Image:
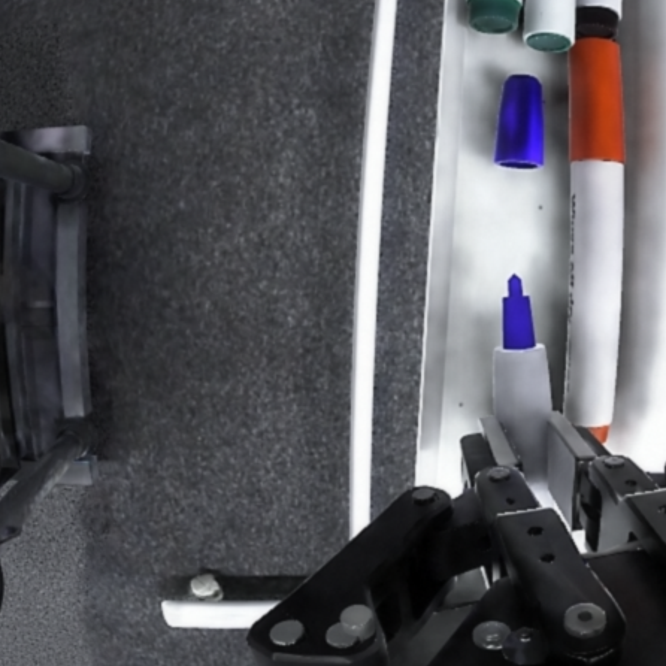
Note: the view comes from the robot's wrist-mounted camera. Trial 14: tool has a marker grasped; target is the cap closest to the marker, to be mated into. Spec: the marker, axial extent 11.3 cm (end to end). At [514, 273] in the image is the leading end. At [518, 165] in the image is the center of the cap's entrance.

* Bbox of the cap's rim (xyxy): [499, 161, 537, 168]
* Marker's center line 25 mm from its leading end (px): [519, 356]
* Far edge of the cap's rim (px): [518, 168]
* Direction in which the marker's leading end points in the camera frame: [-0.09, -0.99, -0.14]
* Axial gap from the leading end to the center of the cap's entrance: 33.3 mm
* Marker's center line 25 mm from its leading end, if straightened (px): [507, 356]
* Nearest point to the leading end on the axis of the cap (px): [511, 272]
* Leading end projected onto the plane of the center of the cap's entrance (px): [521, 161]
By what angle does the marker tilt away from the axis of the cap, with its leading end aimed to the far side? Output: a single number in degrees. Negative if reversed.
0
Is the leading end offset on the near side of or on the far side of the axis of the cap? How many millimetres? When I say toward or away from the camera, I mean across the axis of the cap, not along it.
Can't tell exactly from this view: somewhere between 10.0 mm to the near side and 2.0 mm to the far side. I'd look again from closer, or from another side.
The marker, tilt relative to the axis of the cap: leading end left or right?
Left
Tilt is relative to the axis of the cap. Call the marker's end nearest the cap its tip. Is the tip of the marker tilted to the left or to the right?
The tip is tilted to the left.
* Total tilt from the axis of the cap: 9°
